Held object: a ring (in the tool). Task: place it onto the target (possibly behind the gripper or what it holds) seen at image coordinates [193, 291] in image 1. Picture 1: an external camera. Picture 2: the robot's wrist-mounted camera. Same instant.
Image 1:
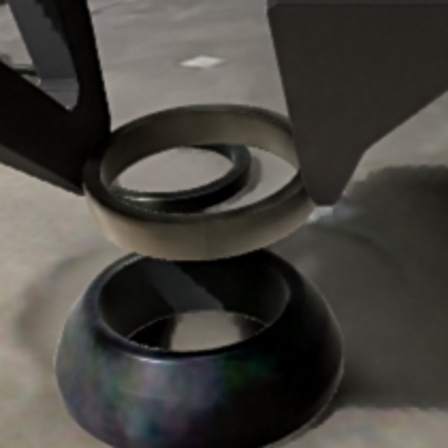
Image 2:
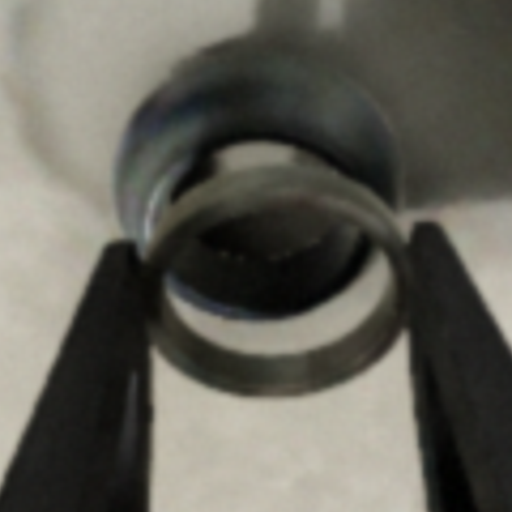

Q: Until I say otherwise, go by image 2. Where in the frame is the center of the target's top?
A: (260, 232)
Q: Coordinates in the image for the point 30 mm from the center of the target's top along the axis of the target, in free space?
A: (264, 372)
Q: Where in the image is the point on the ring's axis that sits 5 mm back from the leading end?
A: (279, 299)
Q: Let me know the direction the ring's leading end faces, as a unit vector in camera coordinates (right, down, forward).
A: [-0.09, -0.52, 0.85]
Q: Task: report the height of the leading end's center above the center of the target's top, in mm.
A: 15.5
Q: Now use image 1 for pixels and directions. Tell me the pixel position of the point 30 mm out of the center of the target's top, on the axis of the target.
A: (175, 110)
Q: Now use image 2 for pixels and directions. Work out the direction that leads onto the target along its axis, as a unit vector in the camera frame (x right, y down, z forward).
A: [-0.09, -0.46, 0.88]
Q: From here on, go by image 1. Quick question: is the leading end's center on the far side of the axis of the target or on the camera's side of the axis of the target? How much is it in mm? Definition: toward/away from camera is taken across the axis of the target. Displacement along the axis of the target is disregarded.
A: 2.9 mm to the far side
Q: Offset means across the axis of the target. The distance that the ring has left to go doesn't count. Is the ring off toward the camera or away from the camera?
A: away from the camera
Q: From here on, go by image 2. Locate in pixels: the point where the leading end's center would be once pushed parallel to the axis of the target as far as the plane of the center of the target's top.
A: (274, 211)
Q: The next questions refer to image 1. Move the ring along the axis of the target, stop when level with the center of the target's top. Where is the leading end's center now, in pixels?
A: (211, 280)
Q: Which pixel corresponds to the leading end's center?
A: (204, 193)
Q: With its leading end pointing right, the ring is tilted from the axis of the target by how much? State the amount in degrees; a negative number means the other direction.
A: +1.1
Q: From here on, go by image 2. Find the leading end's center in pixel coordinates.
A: (277, 273)
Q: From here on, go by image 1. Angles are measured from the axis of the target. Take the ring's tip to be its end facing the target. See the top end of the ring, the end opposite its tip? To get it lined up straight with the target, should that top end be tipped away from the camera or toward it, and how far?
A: Away from the camera, 3.8 degrees.
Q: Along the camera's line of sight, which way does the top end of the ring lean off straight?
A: Toward the camera
